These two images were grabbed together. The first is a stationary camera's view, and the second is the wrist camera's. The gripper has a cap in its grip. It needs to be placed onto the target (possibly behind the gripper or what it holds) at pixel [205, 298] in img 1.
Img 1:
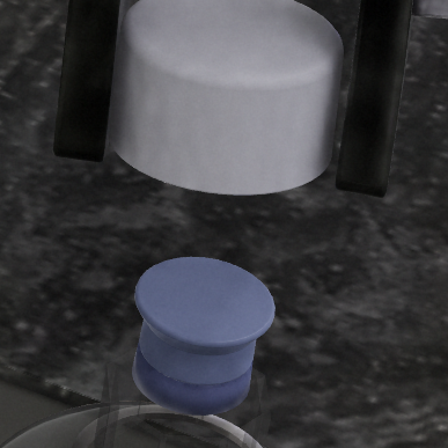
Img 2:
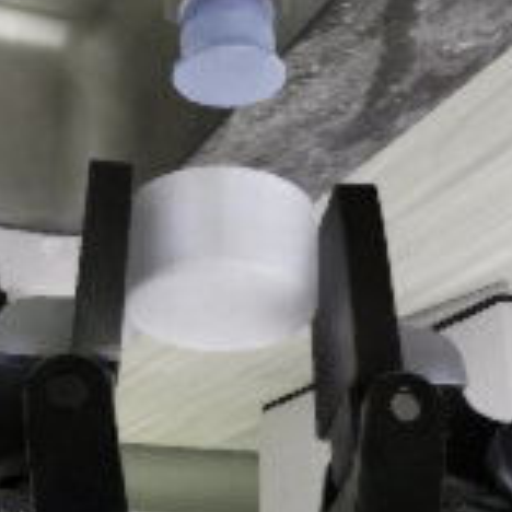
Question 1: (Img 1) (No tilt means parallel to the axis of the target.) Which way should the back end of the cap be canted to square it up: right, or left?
It should be canted right.
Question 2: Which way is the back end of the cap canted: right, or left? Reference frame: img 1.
It's canted left.
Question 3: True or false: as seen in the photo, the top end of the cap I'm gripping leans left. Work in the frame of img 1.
True
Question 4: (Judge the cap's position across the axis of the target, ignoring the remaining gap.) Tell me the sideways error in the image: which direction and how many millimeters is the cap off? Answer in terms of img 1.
Left, 2 mm
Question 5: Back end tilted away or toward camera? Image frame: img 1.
away
